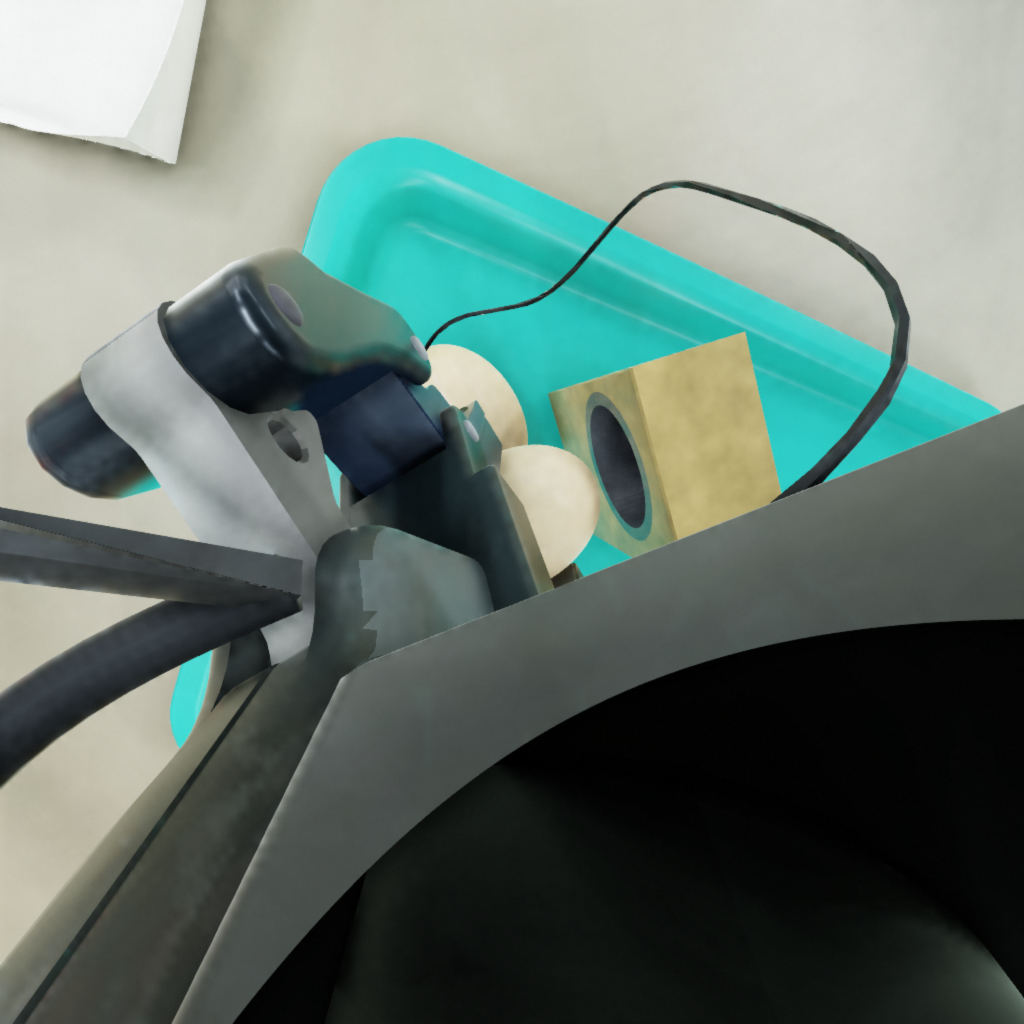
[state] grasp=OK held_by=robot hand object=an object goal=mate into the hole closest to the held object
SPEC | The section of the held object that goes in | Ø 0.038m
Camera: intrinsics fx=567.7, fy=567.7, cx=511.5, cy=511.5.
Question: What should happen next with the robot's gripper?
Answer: Tilt the object's rear end 12° up in the image and 3° towards the camera, pivoting on its leading end. Shift the object 0.0087 m away from the camera. Then guide it straight in.
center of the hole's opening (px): (615, 467)
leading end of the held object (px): (591, 474)
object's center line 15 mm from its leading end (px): (550, 498)
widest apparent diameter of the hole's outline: 128 px
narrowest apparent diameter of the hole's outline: 39 px
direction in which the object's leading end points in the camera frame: [0.86, -0.51, 0.05]
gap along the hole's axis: 0.0108 m
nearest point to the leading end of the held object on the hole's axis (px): (585, 477)
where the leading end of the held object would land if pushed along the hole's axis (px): (623, 463)
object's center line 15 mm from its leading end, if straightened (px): (546, 489)
